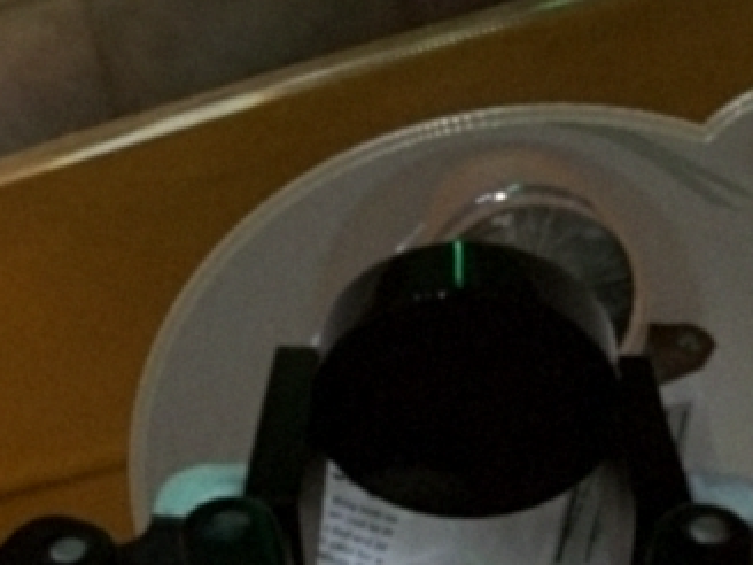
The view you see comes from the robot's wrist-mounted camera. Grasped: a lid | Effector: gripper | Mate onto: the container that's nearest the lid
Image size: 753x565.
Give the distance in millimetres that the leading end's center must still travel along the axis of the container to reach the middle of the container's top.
Unclear when looking along the axis: probably 26 to 49 mm. A look from the side would settle it.
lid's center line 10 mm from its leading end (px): (466, 407)
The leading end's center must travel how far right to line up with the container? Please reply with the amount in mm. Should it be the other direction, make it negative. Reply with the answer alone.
+13
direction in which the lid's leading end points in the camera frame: [-0.07, -0.53, 0.85]
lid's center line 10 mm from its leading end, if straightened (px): (467, 380)
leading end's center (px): (466, 361)
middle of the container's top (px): (531, 299)
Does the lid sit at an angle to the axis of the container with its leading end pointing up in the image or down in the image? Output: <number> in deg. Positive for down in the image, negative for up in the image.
-25.2
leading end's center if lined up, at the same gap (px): (552, 363)
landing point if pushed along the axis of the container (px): (462, 297)
